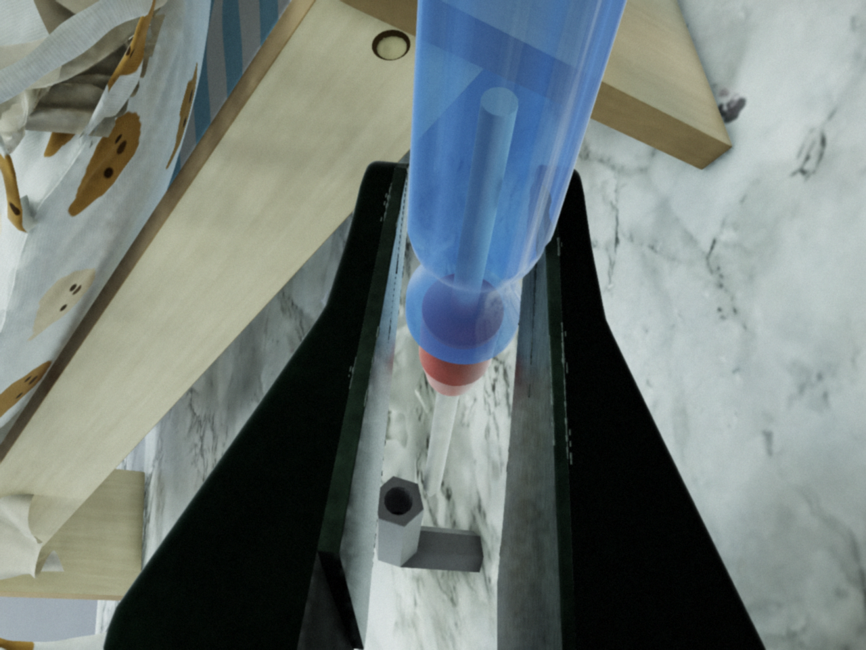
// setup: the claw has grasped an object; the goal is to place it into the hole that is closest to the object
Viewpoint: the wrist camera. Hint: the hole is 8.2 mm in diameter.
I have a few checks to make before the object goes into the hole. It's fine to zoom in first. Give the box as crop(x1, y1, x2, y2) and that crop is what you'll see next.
crop(350, 410, 520, 580)
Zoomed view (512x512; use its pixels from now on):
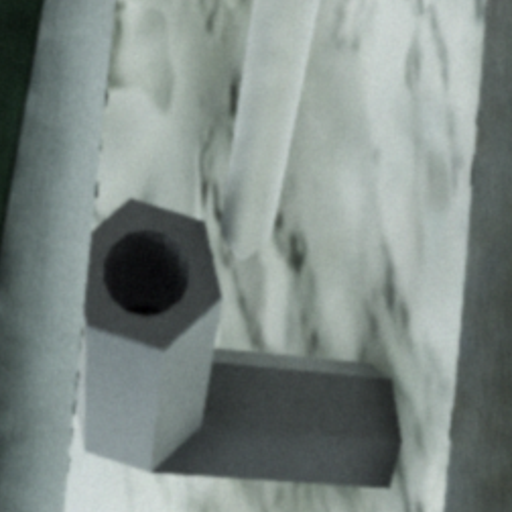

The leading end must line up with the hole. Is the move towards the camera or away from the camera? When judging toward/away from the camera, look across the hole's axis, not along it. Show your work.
Leading end at (241, 252), hole at (146, 272)
Gap along the axis ≈ 2.2 mm
Pushed straight in, it lands at (240, 259)
Its miss has a component of 25.3 px away from the camera
Scale that way ≈ 10.38 px/mm
Offset = 25.3 / 10.38 = 2.4 mm
So: towards
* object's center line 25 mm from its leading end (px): (257, 166)
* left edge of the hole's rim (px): (103, 266)
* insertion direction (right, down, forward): [-0.06, 0.46, 0.88]
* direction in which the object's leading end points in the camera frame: [-0.05, 0.46, 0.89]
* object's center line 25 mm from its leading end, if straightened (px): (257, 165)
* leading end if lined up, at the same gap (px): (147, 265)
